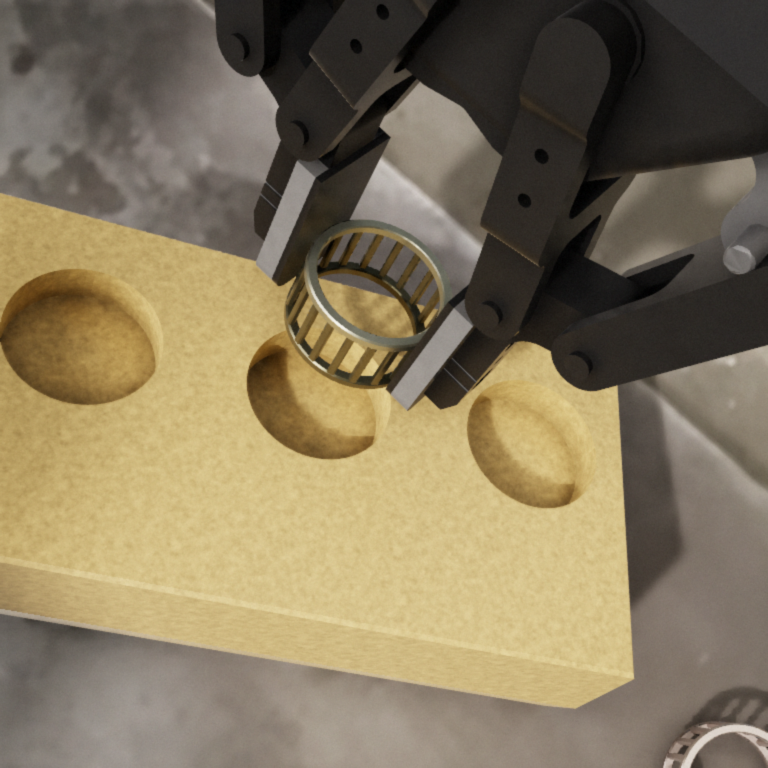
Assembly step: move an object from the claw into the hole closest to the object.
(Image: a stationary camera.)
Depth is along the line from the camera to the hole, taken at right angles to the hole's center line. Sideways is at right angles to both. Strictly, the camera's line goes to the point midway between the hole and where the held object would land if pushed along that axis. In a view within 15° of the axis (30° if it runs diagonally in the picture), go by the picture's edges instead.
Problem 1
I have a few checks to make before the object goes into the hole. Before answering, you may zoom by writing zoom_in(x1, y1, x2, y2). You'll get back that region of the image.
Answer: zoom_in(160, 220, 530, 590)
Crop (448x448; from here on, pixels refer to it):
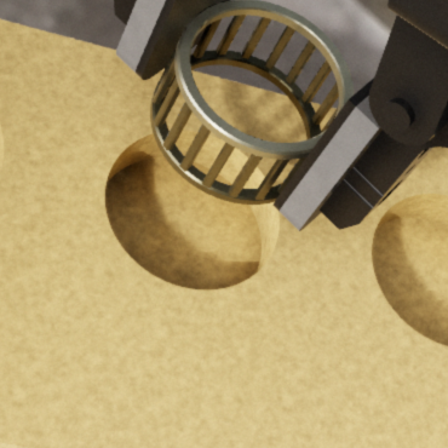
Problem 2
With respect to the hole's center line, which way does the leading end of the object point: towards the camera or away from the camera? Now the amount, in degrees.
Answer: 1.3 degrees towards
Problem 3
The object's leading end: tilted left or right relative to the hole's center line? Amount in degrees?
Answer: 0.1 degrees left
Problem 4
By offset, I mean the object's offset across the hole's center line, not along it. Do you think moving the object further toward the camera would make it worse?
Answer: No
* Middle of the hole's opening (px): (194, 207)
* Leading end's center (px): (235, 128)
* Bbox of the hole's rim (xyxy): [105, 130, 279, 289]
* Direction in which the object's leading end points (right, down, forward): [-0.34, 0.50, 0.80]
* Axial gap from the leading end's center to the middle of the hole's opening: 16 mm
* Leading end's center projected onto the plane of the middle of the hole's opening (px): (209, 172)
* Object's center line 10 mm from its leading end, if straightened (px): (252, 99)
